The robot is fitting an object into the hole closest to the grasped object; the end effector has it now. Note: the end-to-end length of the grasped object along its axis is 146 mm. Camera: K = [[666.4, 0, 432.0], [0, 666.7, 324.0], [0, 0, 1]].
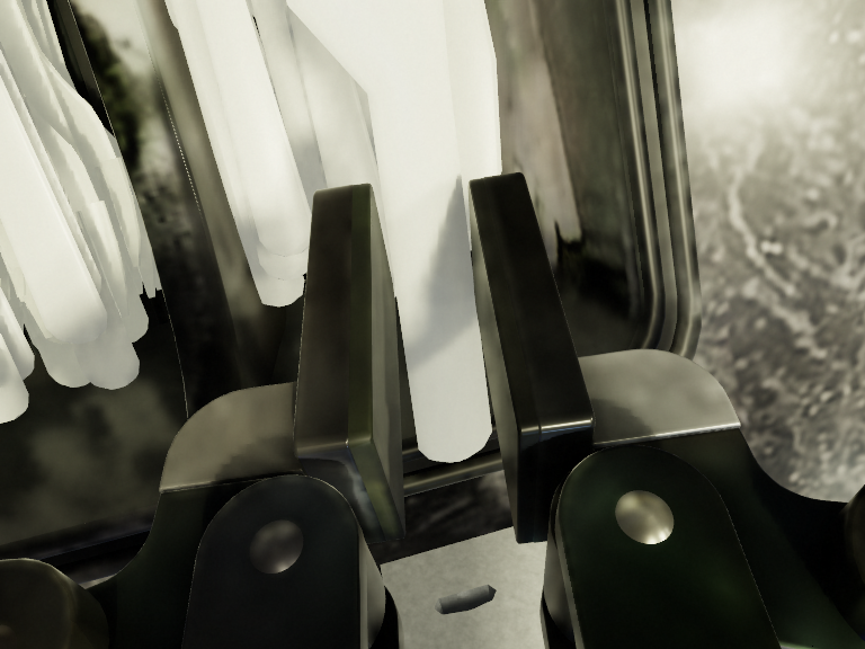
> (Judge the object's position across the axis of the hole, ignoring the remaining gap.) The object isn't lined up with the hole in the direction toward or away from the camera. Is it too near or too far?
Too far
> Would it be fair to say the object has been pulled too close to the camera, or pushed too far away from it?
pushed
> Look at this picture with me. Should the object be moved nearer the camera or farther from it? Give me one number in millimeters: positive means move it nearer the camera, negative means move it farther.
+4.5 mm
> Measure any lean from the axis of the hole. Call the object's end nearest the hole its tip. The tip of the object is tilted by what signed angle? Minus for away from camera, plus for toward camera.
+8°
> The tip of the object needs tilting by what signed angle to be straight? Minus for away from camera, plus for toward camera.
-8°
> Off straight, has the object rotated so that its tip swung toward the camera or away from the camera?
Toward the camera
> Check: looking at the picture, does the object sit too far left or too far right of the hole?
Too far right
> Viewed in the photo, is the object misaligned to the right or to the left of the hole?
Right
